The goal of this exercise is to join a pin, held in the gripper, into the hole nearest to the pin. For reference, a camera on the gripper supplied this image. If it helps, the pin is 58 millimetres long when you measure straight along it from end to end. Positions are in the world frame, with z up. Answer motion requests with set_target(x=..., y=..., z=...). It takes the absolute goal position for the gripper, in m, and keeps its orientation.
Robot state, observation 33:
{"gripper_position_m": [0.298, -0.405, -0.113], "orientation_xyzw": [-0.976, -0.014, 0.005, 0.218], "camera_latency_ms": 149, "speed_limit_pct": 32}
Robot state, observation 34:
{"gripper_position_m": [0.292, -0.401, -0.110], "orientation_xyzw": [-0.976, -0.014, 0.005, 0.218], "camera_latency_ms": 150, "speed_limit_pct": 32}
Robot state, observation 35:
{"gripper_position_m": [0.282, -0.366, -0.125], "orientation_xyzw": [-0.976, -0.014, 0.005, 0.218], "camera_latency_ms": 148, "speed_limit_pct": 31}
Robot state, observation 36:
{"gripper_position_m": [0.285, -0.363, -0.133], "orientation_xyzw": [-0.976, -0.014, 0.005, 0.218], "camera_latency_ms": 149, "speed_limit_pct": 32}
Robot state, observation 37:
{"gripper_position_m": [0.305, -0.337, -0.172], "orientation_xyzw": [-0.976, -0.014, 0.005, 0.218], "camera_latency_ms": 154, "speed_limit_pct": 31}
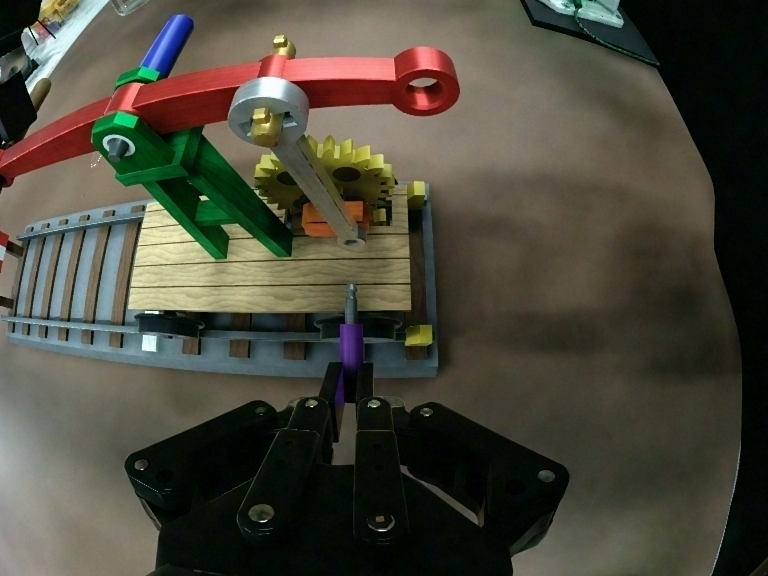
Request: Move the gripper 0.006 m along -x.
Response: set_target(x=0.299, y=-0.337, z=-0.172)
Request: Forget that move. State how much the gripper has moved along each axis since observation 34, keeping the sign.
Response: [0.013, 0.064, -0.062]
